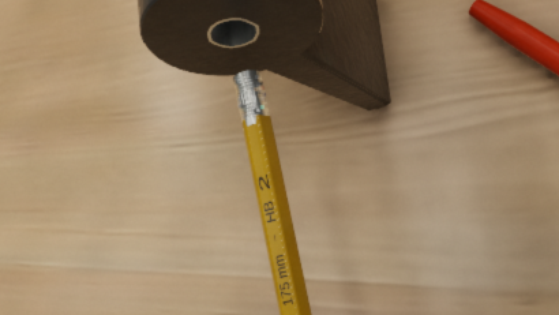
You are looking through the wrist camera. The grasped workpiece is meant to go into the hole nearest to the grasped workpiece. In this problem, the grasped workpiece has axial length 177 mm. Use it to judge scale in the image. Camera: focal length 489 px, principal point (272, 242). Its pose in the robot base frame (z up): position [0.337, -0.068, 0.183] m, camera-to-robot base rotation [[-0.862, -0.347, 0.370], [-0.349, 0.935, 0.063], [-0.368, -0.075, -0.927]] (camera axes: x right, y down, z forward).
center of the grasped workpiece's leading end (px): (246, 77)
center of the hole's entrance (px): (233, 33)
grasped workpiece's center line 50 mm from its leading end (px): (285, 265)
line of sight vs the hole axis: 60°
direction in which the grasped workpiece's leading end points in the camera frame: [-0.20, -0.97, 0.13]
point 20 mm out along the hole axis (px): (241, 109)
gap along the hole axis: 9 mm
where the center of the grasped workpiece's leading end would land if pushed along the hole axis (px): (243, 44)
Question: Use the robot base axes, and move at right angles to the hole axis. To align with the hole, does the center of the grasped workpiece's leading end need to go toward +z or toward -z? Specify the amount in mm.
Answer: +z, 6 mm
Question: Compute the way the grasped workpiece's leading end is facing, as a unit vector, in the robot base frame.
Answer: [0.55, -0.83, 0.03]
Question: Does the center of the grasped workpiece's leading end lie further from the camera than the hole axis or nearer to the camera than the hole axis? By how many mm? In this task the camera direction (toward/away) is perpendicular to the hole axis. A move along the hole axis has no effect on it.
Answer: further, 5 mm
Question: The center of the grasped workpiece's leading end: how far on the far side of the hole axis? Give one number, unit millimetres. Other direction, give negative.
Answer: +5
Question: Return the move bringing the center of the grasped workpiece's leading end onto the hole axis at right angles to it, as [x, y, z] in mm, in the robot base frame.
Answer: [0.0, 0.0, 5.8]
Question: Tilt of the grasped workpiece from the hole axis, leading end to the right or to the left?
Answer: left
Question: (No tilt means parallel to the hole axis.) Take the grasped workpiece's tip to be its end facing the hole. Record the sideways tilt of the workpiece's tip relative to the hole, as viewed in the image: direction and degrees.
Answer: Left, 5°
